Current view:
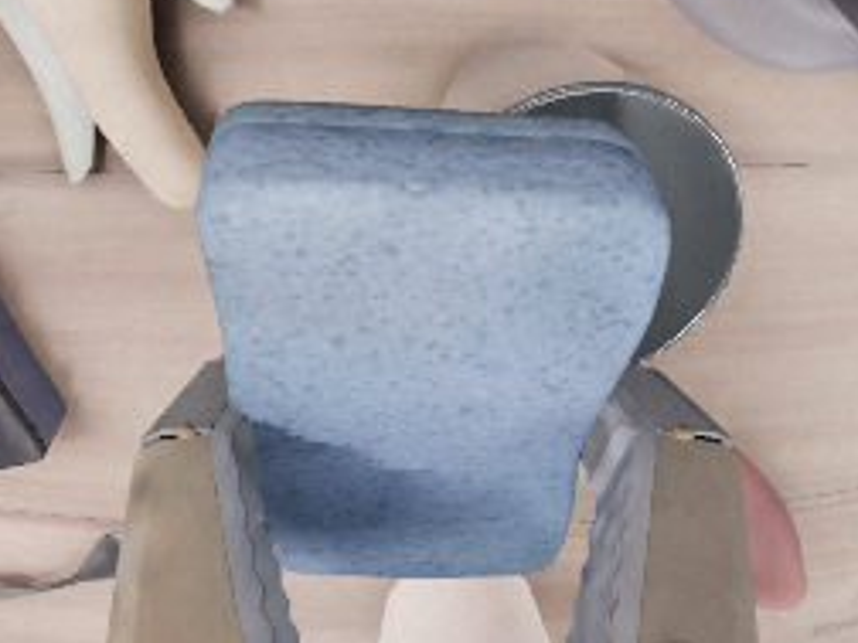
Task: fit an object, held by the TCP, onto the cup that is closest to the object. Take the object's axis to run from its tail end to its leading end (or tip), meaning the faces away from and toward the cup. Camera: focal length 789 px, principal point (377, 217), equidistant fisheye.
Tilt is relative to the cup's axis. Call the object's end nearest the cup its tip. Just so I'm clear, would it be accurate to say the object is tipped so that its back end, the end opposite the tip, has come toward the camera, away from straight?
No
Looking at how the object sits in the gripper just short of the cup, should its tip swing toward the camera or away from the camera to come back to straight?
Its tip should swing 14.2° away from the camera.
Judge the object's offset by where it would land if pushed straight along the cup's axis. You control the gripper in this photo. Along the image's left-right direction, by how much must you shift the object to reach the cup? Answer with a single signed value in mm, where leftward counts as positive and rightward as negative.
-37 mm
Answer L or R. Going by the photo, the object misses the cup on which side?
L
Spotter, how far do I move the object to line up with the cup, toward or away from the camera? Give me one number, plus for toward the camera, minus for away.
+5 mm
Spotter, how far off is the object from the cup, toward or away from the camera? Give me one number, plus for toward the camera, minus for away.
-5 mm
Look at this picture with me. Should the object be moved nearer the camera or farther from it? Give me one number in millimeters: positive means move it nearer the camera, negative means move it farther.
+5 mm
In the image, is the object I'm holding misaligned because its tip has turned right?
Yes
